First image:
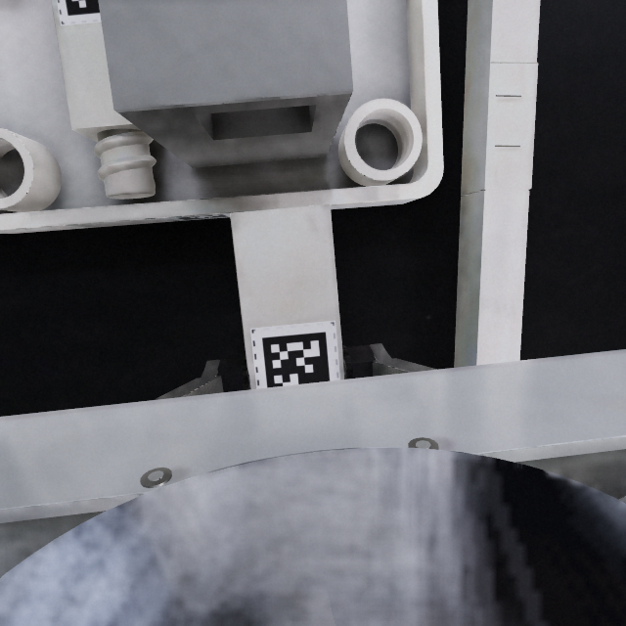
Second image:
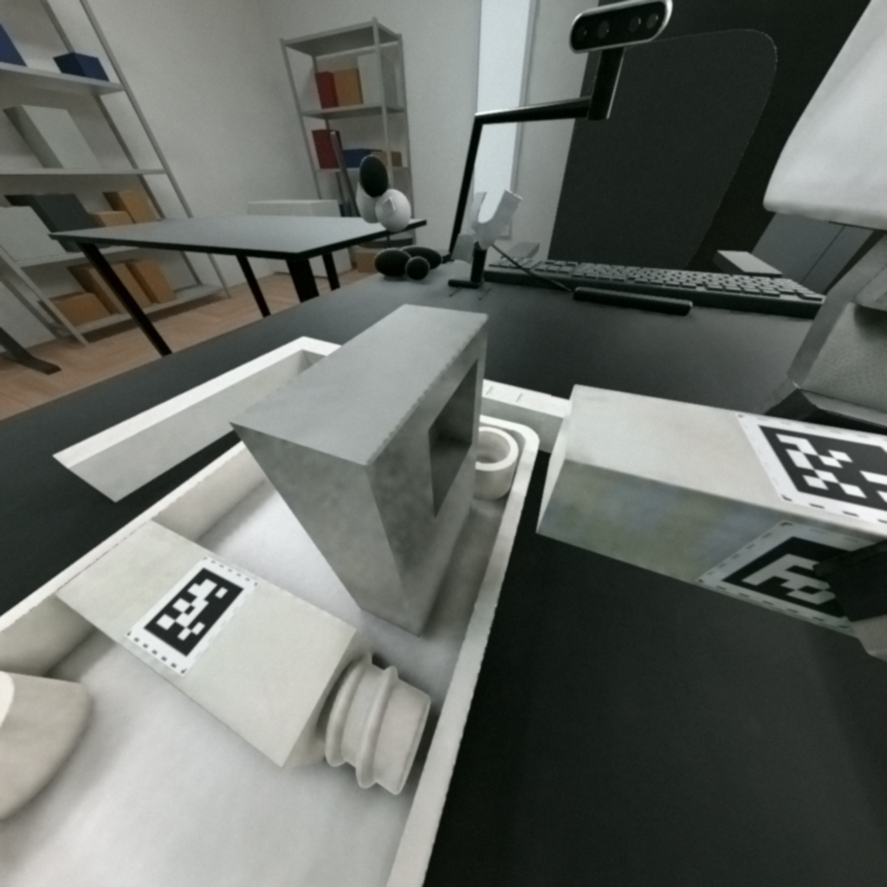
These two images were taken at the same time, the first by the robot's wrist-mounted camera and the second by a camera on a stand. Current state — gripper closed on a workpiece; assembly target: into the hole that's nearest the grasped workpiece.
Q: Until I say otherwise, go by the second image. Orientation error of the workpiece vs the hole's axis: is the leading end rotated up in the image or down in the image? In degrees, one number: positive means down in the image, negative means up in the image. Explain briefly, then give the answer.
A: Leading end at (555, 459)
50 mm back along its center line: (791, 516)
If it were straight, that would be at (788, 518)
The difference has a component of 2.7 px up in the image
At about 4.52 px/mm, that's 2.7 / 4.52 = 0.6 mm
Its back end leans asin(0.6 / 50) = 1° that way, so its leading end points down in the image
Answer: 1

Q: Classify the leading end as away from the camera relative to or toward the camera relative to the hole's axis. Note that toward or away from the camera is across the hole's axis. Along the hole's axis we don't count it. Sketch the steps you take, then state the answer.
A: The second image: leading end at (555, 459), hole at (456, 438)
The first image: leading end at (281, 212), hole at (259, 124)
Let g be the gap along the axis, d the offset away from the second image's camera, and s the offset downward in the second image
s ≈ -1.5 mm
In the second image it looks 27.7 mm out along the axis: 0.97 g + 0.25 d = 27.7
In the first image it looks 4.2 mm across the axis (right is positive): 0.75 d - 0.66 s = 4.2
Solving: g = 27.5 mm, d = 4.3 mm
Answer: Away

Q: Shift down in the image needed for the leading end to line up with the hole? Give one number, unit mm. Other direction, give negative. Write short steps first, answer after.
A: Leading end at (555, 459), hole at (456, 438)
Gap along the axis ≈ 27.5 mm
Pushed straight in, it lands at (460, 434)
Its miss has a component of 5.0 px up in the image
Scale that way ≈ 3.39 px/mm
Offset = 5.0 / 3.39 = 1.5 mm
Answer: 1.5
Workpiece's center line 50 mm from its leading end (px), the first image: (295, 361)
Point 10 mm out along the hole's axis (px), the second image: (490, 447)
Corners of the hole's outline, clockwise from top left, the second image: (478, 356), (472, 443), (434, 519), (427, 430)
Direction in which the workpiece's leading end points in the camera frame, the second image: [-0.92, -0.24, 0.30]
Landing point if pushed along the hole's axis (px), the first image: (272, 124)
